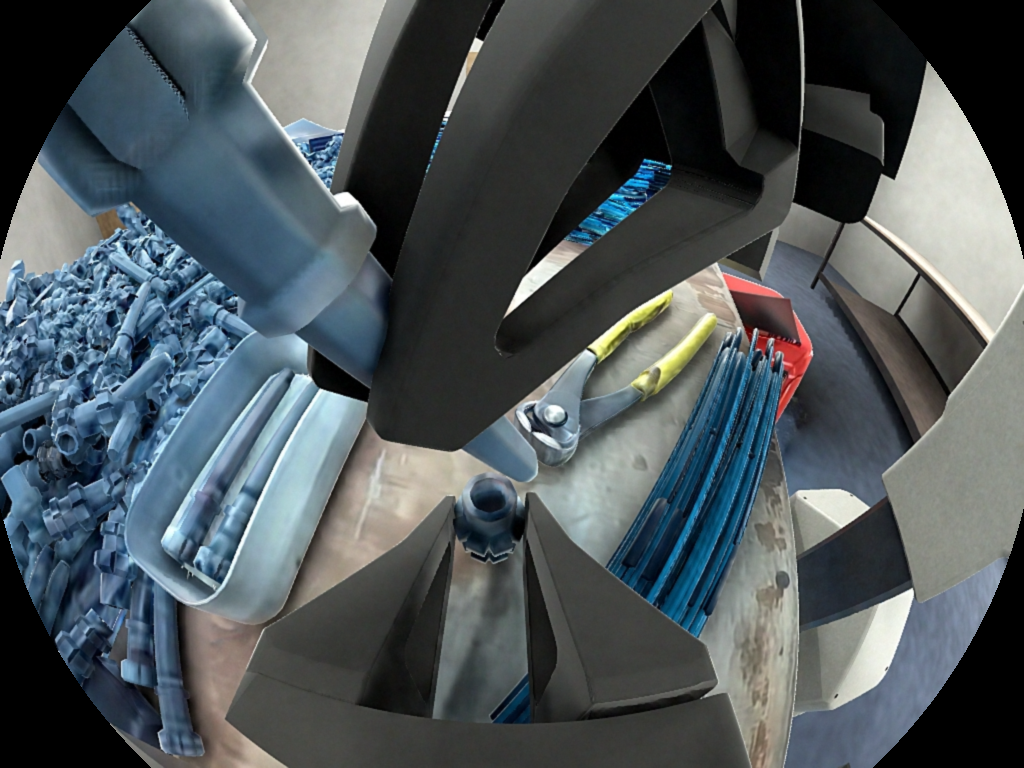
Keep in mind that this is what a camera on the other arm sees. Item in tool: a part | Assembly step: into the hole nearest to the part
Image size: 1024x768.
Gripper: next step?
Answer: Tilt the part's top 19° to the right and 18° away from the viewer, pivoting on its bottom. Shift the part 8.6 mm to the left and 4.1 mm toward the viewer. Then push it straight in.
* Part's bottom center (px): x=525, y=469
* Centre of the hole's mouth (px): x=489, y=494
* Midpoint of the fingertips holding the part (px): x=379, y=414
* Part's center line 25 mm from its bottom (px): x=490, y=440
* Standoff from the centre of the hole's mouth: 8.7 mm
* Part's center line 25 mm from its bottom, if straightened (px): x=536, y=407
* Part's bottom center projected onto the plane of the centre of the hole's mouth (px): x=522, y=484
